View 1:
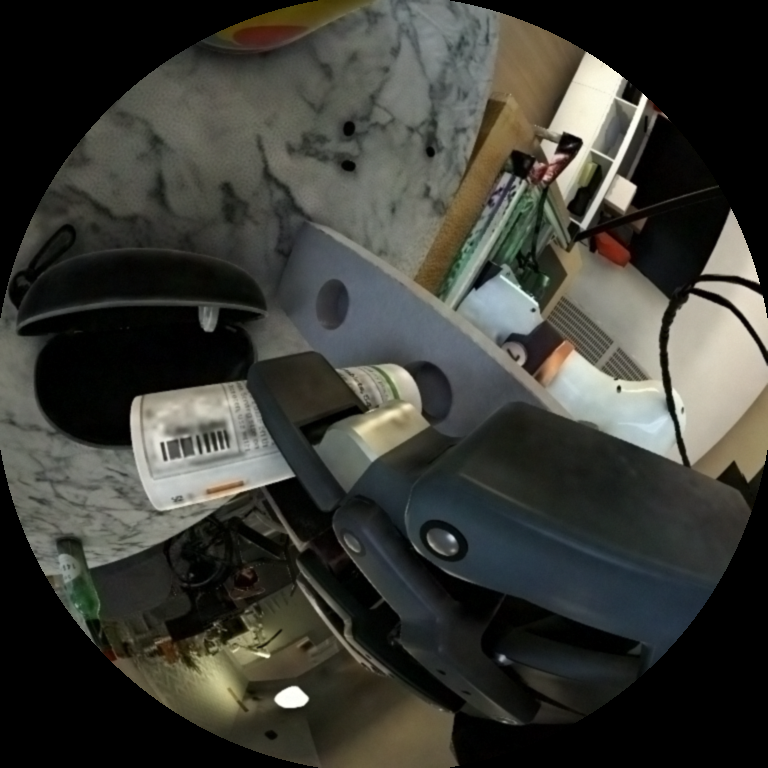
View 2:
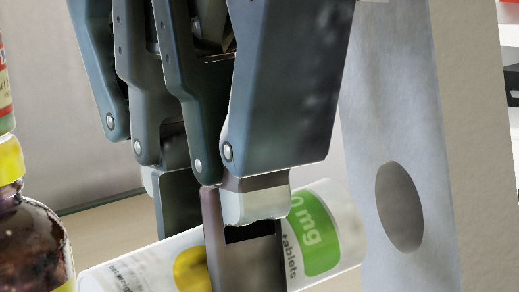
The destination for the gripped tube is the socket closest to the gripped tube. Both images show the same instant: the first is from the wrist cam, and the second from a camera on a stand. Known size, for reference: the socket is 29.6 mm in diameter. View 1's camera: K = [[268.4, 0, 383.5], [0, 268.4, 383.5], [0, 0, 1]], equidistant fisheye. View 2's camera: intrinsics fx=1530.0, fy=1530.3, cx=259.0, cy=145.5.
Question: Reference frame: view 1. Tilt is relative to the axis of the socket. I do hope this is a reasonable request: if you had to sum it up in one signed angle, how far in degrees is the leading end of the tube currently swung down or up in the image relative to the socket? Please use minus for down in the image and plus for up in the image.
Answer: -2.3°
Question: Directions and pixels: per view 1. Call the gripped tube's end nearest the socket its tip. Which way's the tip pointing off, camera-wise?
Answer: Toward the camera.
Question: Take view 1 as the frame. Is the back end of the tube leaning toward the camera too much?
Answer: No
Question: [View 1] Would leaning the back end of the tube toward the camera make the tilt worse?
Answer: No
